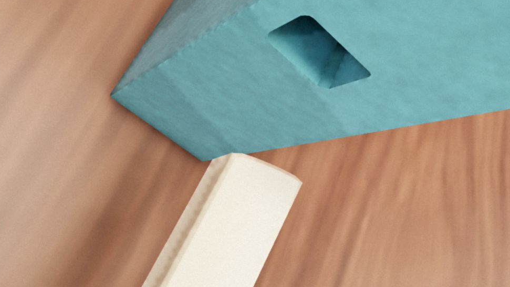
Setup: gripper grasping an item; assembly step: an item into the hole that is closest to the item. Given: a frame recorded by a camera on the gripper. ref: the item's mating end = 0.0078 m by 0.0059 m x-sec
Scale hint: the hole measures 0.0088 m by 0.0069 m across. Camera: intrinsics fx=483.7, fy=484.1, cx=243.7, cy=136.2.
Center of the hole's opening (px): (316,55)
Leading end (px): (261,163)
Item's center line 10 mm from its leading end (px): (215,257)
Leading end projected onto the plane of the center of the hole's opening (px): (299,84)
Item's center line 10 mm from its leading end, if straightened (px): (215,257)

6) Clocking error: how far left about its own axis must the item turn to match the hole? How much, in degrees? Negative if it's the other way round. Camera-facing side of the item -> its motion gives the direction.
-7

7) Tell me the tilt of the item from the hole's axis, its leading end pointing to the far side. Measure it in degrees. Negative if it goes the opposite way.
-1

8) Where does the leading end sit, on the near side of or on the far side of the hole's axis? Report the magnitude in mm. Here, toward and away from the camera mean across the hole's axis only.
Far side, 6.0 mm
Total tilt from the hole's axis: 1°
